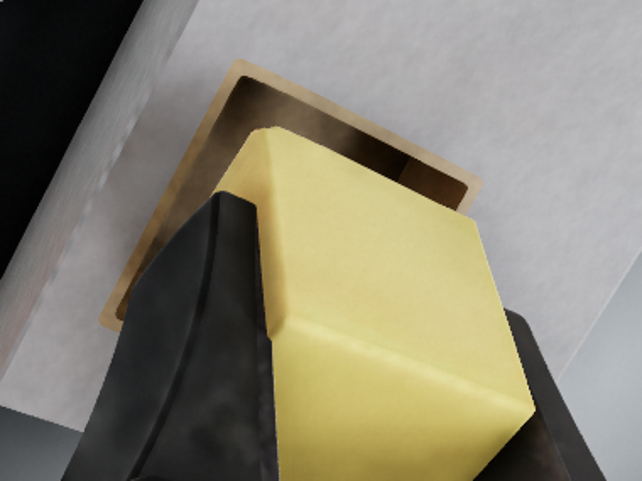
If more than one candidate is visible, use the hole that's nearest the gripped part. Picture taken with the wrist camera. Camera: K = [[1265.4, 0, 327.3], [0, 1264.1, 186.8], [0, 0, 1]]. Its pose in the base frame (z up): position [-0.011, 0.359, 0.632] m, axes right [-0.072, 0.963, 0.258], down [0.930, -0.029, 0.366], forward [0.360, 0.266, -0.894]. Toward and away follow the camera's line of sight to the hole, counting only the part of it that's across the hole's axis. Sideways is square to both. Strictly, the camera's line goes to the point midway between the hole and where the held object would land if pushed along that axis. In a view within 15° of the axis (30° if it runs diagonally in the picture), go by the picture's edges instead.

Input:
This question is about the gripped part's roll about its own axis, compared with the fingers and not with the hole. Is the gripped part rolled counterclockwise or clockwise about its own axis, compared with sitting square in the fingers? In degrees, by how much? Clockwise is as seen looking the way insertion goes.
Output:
counterclockwise, 1 degree
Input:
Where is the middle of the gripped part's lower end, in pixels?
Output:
(304, 261)
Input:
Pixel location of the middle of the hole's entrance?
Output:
(294, 251)
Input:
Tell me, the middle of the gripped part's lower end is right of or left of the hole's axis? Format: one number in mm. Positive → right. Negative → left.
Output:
+0.5
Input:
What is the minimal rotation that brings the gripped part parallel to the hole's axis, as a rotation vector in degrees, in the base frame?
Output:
[-7, -15, 0]
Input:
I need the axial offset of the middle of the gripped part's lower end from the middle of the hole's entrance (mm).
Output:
5.5 mm
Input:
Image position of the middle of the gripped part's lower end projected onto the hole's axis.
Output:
(304, 268)
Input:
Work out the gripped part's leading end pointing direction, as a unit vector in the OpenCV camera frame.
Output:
[-0.12, -0.59, 0.80]
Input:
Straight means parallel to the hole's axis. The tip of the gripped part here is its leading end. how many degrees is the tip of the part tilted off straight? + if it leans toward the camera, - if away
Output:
+10°
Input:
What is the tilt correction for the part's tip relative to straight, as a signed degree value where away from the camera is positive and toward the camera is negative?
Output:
+10°
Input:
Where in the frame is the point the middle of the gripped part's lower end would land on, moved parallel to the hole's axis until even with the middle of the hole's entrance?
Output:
(295, 244)
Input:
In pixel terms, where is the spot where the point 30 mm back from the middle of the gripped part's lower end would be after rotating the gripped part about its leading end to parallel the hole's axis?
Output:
(368, 371)
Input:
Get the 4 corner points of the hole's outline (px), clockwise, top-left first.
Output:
(241, 72), (474, 182), (341, 408), (107, 322)
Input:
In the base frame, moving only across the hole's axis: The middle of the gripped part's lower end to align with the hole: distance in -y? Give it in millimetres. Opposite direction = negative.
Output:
0.0
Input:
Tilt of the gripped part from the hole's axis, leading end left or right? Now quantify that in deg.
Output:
right, 13 degrees
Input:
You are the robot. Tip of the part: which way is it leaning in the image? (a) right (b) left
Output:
a
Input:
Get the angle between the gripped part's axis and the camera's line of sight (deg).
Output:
40 degrees
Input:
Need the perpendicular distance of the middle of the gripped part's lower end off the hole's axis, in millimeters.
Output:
1.0 mm
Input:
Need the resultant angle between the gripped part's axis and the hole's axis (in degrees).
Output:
16 degrees
